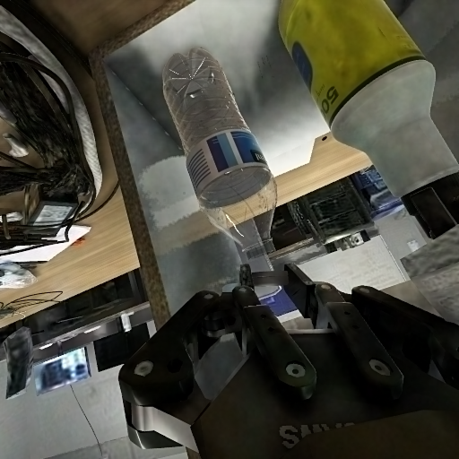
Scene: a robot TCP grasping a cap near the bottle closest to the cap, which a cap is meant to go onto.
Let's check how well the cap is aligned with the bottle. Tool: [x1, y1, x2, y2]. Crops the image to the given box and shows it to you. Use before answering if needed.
[220, 230, 320, 330]
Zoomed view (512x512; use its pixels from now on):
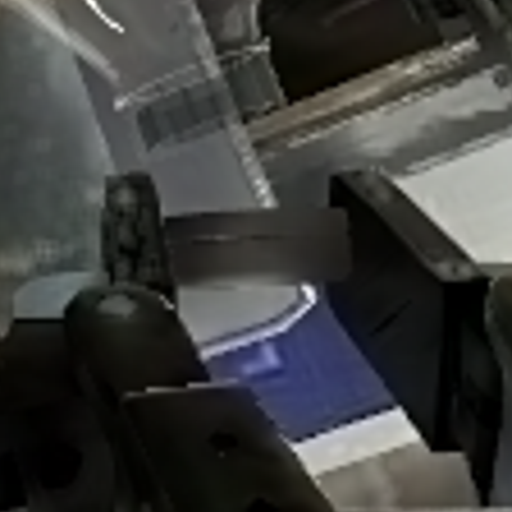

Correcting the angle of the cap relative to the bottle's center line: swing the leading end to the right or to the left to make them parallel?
left

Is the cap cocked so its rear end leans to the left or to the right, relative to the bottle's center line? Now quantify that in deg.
left, 17°

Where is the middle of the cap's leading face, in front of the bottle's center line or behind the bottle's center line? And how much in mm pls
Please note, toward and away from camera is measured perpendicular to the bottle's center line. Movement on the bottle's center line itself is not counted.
Can't tell exactly from this view: probably between 32 mm in front and 4 mm in front. A closer look or another angle would help.

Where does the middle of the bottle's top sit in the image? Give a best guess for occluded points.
x=211, y=127

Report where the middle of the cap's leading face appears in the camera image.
x=249, y=213

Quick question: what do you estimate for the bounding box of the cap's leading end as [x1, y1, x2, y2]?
[155, 207, 346, 219]

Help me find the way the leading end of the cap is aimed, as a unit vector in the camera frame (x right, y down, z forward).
[-0.05, -0.97, 0.23]

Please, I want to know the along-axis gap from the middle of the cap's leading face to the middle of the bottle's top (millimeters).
14 mm
